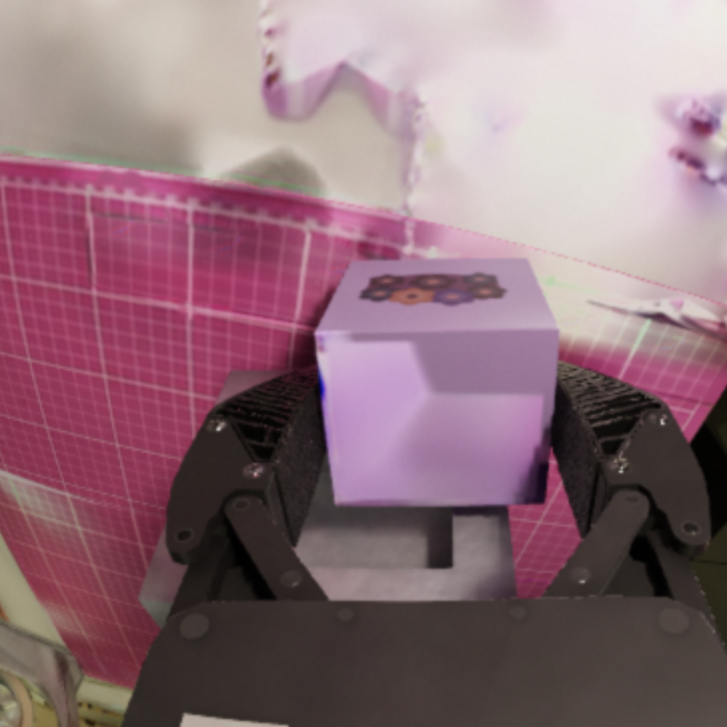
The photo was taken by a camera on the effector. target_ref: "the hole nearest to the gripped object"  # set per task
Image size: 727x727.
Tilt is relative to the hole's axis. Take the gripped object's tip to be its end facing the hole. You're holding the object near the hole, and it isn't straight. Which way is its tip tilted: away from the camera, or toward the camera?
toward
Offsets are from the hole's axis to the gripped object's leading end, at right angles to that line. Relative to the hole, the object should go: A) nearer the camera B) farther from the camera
A
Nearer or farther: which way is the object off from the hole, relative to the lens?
Farther
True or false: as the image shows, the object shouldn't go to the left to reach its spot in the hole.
False
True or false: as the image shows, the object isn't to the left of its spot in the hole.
True
